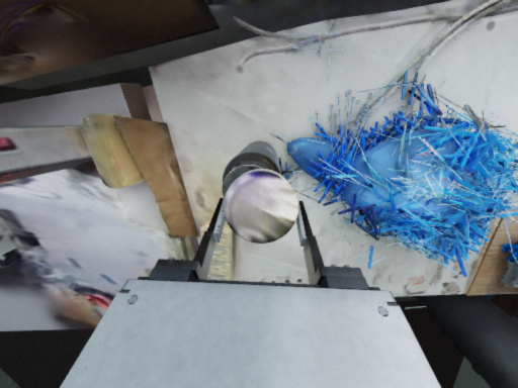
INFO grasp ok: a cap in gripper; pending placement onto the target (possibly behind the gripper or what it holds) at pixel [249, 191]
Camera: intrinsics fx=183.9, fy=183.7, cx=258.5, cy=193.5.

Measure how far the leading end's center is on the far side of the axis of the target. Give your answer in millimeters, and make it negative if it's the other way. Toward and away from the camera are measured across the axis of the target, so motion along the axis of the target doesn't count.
4.2
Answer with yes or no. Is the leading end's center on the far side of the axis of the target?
yes
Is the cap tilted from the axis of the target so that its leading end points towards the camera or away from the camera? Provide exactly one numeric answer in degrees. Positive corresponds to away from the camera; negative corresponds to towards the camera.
8
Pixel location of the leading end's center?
(261, 201)
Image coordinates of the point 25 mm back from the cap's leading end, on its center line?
(260, 208)
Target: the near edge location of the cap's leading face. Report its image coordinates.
(269, 169)
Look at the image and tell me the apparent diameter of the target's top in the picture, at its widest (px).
55 px
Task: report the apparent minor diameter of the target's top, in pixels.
51 px
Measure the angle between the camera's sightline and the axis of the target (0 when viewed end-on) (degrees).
21 degrees
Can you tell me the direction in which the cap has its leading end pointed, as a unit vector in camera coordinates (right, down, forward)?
[0.05, -0.22, 0.97]
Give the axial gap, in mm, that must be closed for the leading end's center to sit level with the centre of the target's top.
Hard to tell at this size: about 8 to 28 mm. A closer look would help.
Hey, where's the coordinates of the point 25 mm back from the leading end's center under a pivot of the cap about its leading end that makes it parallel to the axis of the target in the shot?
(260, 212)
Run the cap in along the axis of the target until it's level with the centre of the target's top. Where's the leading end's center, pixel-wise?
(261, 198)
